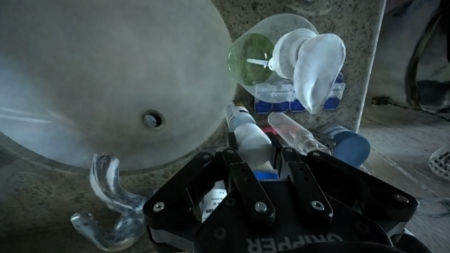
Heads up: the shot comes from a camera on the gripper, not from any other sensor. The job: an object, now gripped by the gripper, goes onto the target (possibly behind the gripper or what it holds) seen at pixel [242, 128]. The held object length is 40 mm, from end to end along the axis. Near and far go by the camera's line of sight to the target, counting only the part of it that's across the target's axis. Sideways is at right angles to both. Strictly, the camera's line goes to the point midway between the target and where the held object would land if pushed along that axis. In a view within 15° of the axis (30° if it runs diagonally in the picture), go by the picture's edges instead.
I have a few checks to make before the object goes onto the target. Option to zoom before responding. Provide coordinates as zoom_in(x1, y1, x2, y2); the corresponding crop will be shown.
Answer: zoom_in(200, 90, 300, 190)
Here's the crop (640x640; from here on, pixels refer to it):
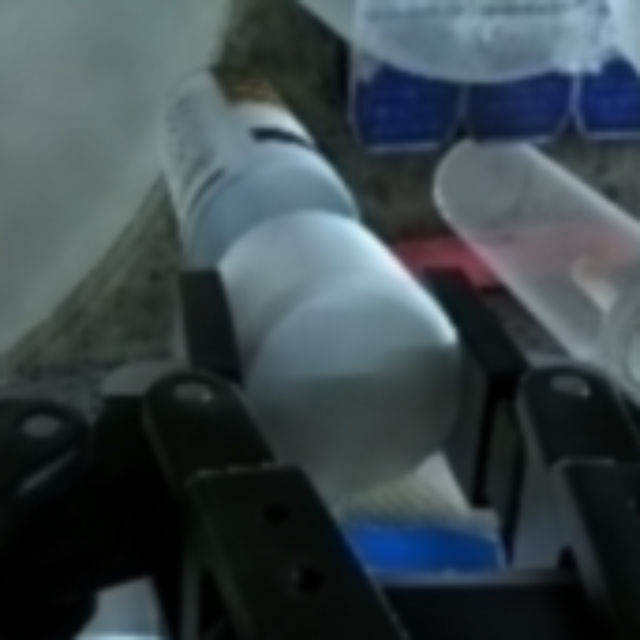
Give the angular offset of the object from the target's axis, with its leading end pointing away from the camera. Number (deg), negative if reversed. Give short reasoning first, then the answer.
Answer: Leading end at (303, 305)
30 mm back along its center line: (335, 365)
If it were straight, that would be at (344, 394)
The difference has a component of 29.1 px towards the camera
At about 5.68 px/mm, that's 29.1 / 5.68 = 5.1 mm
Its tail end leans asin(5.1 / 30) = 10° that way, so its leading end points away from the camera
Answer: 10
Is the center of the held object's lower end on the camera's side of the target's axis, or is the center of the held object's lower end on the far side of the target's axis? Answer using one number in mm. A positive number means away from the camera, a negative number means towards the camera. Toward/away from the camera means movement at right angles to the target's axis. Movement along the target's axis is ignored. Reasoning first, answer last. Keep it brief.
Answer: Leading end at (303, 305), target at (274, 246)
Gap along the axis ≈ 21.3 mm
Pushed straight on, it lands at (281, 257)
Its miss has a component of 12.8 px away from the camera
Scale that way ≈ 4.62 px/mm
Offset = 12.8 / 4.62 = 2.8 mm
Answer: 2.8
